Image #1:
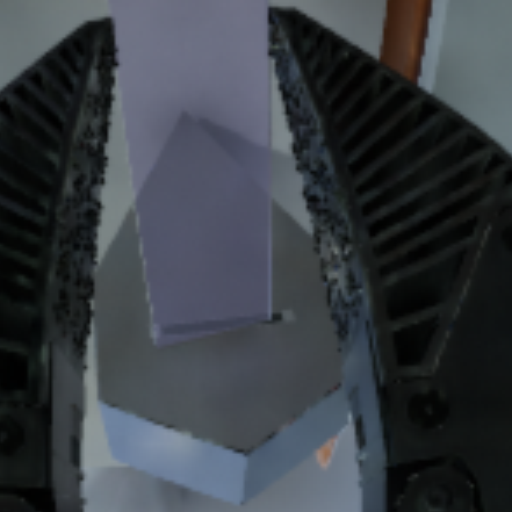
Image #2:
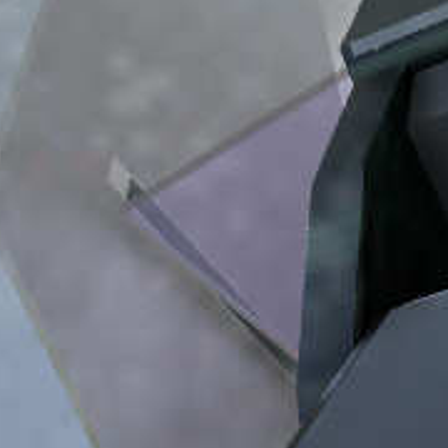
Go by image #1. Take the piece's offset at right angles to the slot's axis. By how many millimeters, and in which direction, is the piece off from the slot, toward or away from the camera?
3.9 mm toward the camera
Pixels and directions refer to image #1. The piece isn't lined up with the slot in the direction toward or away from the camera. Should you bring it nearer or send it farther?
Farther
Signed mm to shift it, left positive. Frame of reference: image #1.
-1.8 mm
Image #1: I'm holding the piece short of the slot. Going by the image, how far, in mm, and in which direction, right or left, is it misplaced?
1.8 mm, left
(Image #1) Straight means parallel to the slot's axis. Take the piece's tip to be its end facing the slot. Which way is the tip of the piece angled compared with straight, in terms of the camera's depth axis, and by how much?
Toward the camera, 5°
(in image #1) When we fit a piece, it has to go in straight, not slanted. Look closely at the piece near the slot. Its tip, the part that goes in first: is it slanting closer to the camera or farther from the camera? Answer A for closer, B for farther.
A
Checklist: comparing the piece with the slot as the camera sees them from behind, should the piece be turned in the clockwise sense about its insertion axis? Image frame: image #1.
Yes
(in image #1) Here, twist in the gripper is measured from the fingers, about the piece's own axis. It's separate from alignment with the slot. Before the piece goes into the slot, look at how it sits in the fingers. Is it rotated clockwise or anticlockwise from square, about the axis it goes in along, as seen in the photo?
It's rotated anticlockwise from square.
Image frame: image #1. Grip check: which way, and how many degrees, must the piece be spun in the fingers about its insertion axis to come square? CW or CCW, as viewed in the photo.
CW 14°
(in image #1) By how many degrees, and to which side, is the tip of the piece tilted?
3° to the right
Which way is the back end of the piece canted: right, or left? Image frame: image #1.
It's canted left.
